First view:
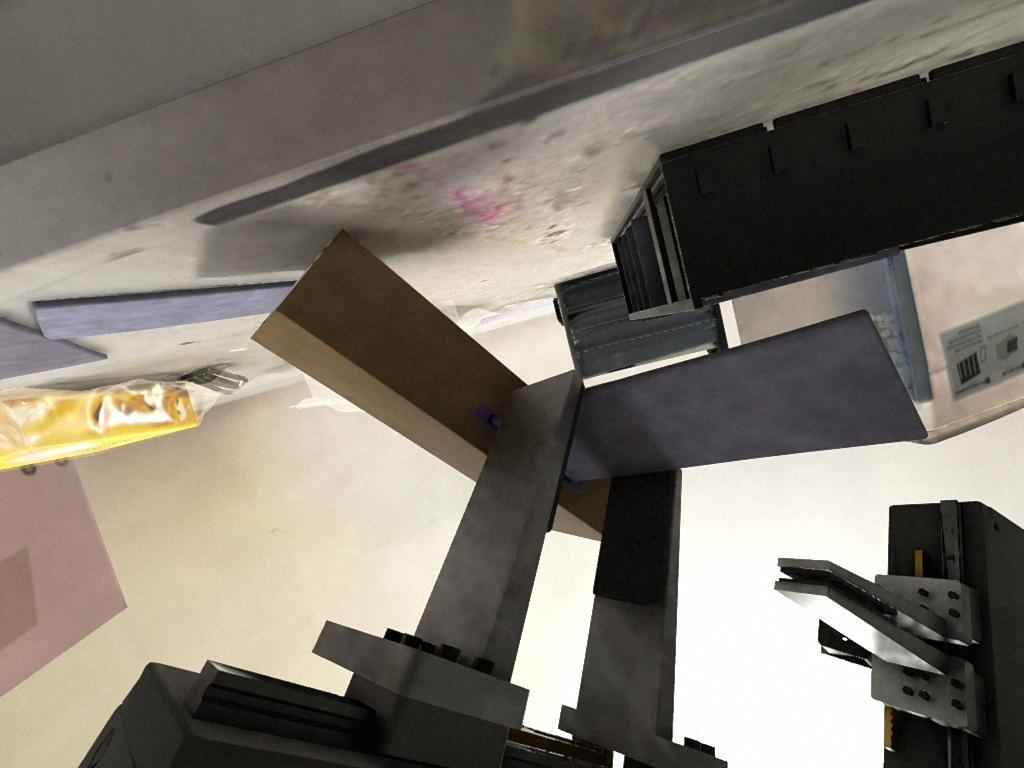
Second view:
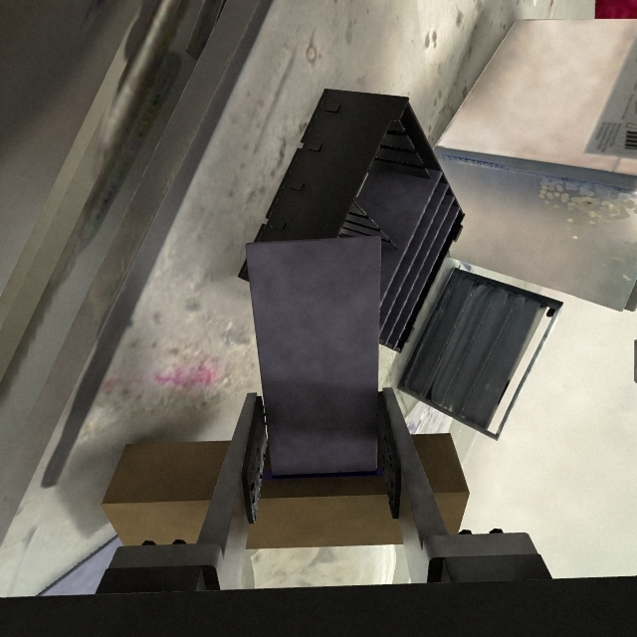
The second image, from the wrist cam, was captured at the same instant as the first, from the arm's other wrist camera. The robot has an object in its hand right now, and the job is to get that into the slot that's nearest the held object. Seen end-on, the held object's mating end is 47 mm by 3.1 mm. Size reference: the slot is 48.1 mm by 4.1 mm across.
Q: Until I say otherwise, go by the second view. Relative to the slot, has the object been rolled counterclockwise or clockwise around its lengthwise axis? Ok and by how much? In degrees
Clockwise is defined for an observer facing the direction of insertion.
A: Counterclockwise, 1°
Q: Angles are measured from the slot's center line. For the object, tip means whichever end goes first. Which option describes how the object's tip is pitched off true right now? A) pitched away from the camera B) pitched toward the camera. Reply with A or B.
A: B
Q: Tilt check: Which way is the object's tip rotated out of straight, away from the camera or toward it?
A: The tip is rotated 10° toward the camera.
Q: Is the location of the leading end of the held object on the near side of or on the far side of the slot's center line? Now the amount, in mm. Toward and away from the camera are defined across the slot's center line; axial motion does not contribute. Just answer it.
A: 0.0 mm
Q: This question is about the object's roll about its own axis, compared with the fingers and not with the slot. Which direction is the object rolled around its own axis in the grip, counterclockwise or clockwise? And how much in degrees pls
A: Counterclockwise, 1°
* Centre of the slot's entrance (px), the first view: [533, 450]
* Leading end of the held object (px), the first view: [535, 450]
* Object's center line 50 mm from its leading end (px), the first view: [654, 427]
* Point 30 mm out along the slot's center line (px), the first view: [594, 452]
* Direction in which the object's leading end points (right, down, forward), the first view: [-0.68, 0.24, 0.70]
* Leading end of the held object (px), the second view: [324, 471]
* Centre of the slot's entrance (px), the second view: [324, 472]
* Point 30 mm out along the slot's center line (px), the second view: [322, 428]
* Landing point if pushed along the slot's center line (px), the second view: [324, 472]
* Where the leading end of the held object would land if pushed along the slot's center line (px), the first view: [533, 450]
